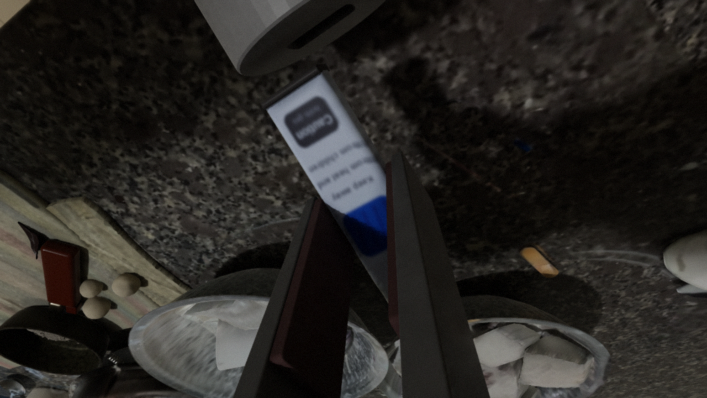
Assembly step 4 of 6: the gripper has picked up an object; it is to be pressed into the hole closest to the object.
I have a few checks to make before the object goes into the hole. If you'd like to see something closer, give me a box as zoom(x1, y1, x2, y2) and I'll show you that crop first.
zoom(120, 0, 440, 320)
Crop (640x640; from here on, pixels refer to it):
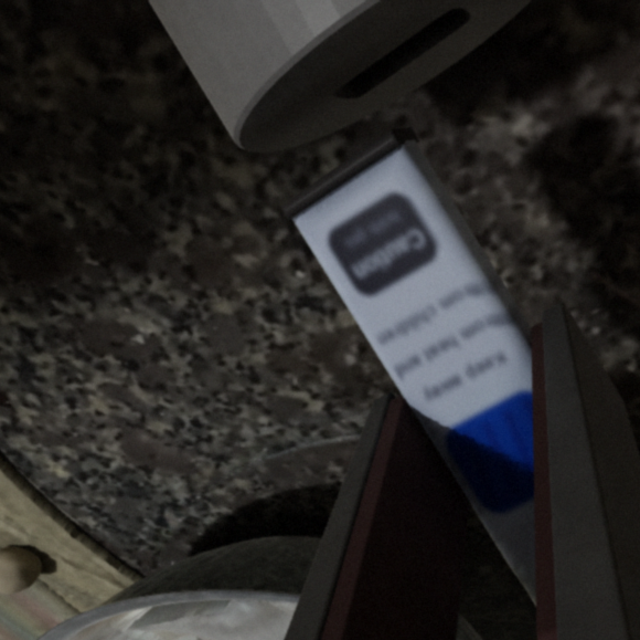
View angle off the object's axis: 83°
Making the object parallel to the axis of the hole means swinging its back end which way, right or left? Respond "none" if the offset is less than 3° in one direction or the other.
none
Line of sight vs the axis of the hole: 78°
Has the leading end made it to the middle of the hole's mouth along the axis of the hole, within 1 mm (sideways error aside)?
No
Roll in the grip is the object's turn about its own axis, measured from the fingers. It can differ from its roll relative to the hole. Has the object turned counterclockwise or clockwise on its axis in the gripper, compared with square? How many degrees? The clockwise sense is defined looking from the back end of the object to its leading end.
Counterclockwise, 1°
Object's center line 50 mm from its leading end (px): (516, 453)
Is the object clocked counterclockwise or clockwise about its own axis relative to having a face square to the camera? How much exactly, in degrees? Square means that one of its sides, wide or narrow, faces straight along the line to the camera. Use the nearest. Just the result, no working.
Counterclockwise, 20°
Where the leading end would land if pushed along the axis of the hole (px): (308, 101)
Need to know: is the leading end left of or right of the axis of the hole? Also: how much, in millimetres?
Left, 14.6 mm
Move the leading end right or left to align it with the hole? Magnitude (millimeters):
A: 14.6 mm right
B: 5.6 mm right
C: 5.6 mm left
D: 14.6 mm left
A
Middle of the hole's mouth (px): (402, 56)
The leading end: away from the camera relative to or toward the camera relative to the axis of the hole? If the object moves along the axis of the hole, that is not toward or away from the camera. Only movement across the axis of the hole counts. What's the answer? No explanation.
Toward
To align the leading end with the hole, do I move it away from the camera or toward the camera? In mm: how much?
Away, 5.9 mm
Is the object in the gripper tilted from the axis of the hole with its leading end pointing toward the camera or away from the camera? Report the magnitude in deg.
Toward, 1°
